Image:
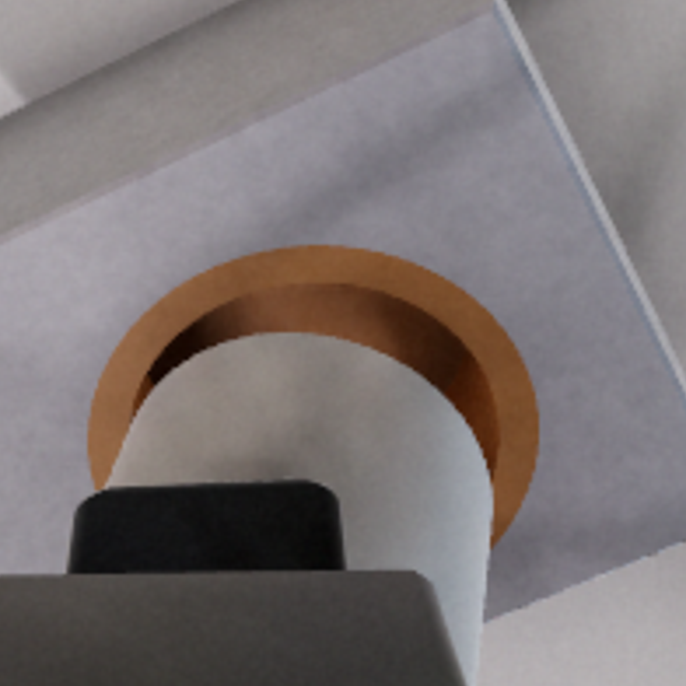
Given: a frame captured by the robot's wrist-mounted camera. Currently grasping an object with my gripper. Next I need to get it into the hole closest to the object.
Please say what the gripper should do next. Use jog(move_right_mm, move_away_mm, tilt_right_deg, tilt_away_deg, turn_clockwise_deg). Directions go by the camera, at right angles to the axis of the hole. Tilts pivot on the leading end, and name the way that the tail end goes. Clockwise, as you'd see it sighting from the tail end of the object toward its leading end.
jog(1.2, 7.7, 11, 1, 0)
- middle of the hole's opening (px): [313, 445]
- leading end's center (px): [305, 489]
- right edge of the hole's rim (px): [499, 431]
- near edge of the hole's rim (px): [300, 282]
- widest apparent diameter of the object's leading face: 372 px
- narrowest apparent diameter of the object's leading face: 304 px
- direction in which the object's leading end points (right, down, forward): [0.18, -0.43, 0.88]
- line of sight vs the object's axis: 35°
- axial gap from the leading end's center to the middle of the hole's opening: 20 mm
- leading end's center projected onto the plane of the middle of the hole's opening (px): [298, 388]
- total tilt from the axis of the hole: 11°
